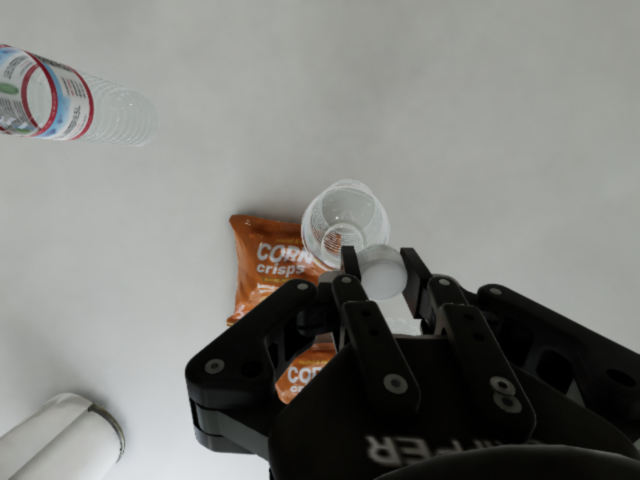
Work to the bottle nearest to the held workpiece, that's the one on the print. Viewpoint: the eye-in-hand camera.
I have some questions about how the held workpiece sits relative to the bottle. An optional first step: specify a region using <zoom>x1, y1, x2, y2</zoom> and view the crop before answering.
<zoom>300, 210, 470, 380</zoom>
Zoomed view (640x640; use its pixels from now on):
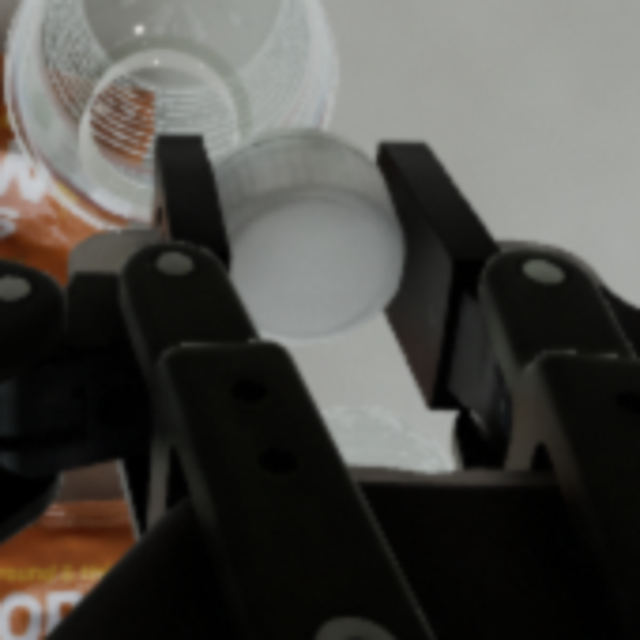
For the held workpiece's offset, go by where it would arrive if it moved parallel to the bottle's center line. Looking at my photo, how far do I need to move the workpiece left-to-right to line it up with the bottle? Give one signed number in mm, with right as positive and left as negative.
-19.0 mm
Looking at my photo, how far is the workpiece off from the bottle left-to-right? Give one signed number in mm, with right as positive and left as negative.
+19.0 mm
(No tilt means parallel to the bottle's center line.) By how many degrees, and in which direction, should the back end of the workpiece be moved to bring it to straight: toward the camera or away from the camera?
17°, toward the camera
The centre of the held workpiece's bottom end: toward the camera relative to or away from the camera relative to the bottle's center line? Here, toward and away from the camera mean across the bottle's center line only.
away
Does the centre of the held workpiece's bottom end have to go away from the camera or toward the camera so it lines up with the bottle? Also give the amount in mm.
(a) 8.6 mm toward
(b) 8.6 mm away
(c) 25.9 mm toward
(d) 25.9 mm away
a
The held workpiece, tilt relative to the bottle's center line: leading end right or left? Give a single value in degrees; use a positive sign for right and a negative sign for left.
-3
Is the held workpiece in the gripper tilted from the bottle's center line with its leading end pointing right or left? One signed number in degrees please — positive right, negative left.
-3
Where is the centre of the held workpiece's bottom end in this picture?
(289, 209)
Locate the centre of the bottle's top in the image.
(161, 123)
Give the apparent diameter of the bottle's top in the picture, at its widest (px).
181
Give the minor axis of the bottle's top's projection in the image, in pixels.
174
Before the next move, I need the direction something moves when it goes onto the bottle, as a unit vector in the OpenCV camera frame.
[0.11, -0.23, 0.97]
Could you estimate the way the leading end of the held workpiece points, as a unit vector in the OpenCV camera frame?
[0.02, -0.50, 0.87]
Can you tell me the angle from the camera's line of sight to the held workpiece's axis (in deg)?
36
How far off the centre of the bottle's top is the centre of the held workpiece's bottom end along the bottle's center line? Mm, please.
Can't tell exactly from nearly end-on: roughly 9 to 29 mm. A side view would settle it.
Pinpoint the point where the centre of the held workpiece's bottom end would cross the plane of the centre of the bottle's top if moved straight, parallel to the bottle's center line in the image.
(280, 168)
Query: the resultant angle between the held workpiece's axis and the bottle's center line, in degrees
17
